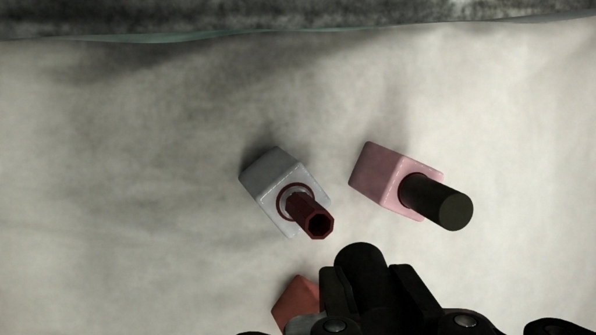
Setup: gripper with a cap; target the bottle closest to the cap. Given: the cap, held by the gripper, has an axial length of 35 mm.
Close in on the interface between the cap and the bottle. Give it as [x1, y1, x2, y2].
[290, 145, 480, 335]
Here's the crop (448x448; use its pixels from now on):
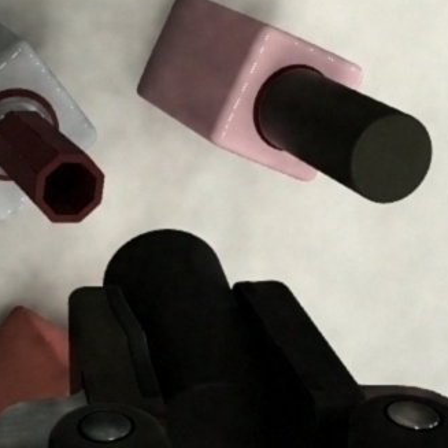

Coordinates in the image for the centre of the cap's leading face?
(162, 280)

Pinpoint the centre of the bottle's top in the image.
(69, 188)

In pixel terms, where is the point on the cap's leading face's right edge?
(221, 280)

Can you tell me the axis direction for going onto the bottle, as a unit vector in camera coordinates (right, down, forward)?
[-0.29, -0.22, 0.93]

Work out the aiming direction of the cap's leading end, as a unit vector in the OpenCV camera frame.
[-0.07, -0.37, 0.93]

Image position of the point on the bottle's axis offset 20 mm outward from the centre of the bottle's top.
(113, 230)

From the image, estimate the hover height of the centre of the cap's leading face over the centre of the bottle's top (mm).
37 mm

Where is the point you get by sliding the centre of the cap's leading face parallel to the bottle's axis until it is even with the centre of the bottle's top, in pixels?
(74, 196)

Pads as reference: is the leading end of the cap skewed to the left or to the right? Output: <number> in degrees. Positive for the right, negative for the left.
0

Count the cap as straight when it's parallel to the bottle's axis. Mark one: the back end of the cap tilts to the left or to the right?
left

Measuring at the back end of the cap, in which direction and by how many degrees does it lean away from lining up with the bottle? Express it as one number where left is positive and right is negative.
+13°

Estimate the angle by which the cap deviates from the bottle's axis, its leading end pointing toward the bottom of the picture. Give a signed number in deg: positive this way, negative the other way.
-9

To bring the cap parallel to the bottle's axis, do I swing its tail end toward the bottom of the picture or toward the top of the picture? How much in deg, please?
Up, 9°

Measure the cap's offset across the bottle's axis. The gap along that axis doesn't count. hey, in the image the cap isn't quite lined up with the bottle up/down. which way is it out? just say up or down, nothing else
down

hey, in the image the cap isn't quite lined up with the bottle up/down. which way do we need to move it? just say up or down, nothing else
up
